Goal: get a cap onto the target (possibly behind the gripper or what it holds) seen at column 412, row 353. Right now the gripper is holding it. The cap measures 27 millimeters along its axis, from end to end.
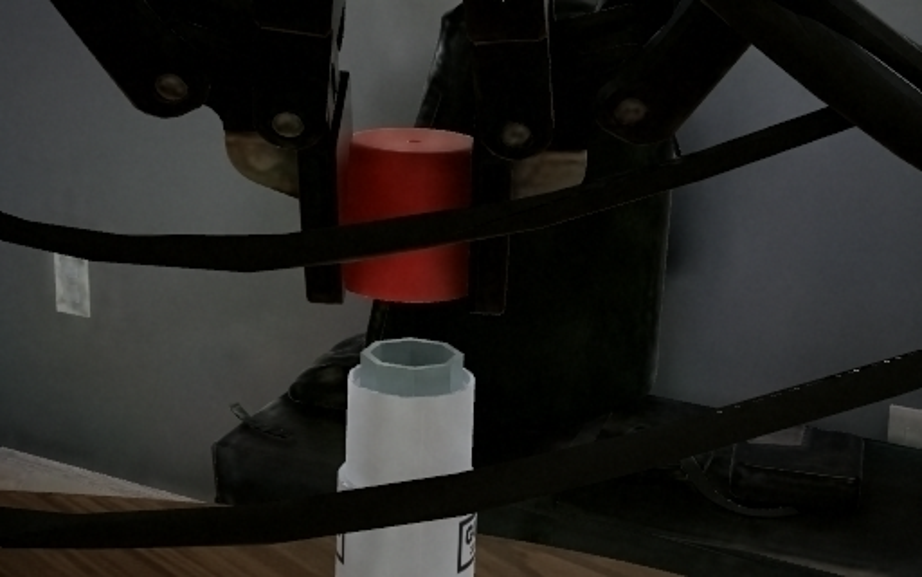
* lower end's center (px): x=409, y=282
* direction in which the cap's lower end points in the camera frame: [-0.04, 0.96, 0.28]
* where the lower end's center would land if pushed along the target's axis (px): x=407, y=348

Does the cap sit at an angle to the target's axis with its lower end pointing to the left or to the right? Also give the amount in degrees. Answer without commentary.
0°

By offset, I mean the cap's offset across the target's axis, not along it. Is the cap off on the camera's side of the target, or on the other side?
the other side
